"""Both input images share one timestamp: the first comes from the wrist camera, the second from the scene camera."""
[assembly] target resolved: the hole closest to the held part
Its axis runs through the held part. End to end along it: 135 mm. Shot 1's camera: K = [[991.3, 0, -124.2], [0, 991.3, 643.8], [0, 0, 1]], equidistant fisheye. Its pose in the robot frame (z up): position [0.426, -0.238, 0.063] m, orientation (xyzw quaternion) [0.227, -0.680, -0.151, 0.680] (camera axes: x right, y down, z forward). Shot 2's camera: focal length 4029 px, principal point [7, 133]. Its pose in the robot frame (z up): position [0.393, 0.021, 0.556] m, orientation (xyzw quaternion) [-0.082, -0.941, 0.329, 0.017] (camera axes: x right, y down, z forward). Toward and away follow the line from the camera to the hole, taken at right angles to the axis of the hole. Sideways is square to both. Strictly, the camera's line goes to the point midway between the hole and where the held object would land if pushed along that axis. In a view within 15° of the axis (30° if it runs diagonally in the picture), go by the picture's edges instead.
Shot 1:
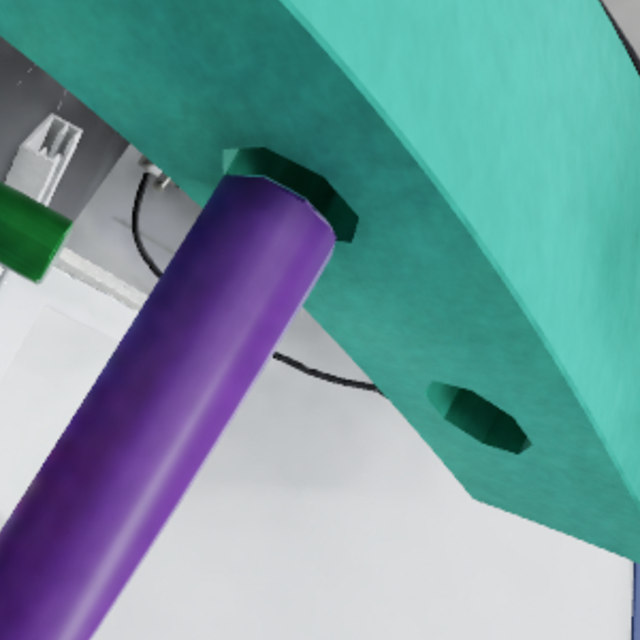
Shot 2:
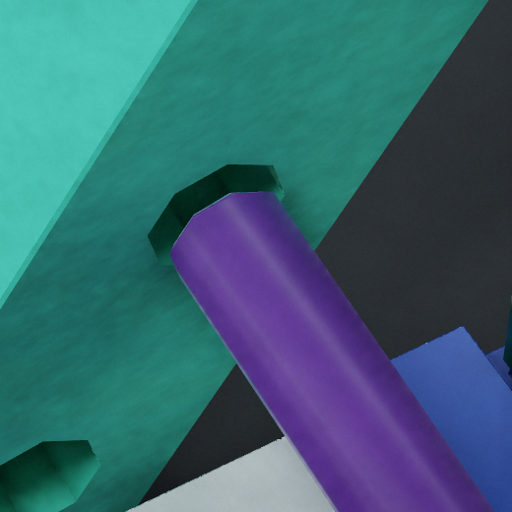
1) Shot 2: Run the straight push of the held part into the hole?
No. Swing the held part's back end 2° toward the viewer, pivoting on its leading end. Then guide it straight in.
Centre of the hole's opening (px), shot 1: [289, 195]
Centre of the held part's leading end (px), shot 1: [283, 208]
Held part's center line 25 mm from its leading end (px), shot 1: [198, 347]
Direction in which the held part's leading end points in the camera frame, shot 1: [0.52, -0.83, -0.21]
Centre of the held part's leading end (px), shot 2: [221, 227]
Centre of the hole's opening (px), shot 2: [216, 215]
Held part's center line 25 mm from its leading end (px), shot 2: [305, 351]
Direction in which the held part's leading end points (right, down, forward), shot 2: [-0.46, -0.71, 0.54]
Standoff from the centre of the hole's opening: 2.4 mm
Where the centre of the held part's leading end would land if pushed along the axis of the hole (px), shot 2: [214, 215]
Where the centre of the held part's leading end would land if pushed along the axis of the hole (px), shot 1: [290, 195]

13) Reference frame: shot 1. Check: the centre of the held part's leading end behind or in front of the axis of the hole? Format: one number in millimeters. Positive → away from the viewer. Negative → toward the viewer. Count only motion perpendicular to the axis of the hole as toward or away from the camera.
-0.4
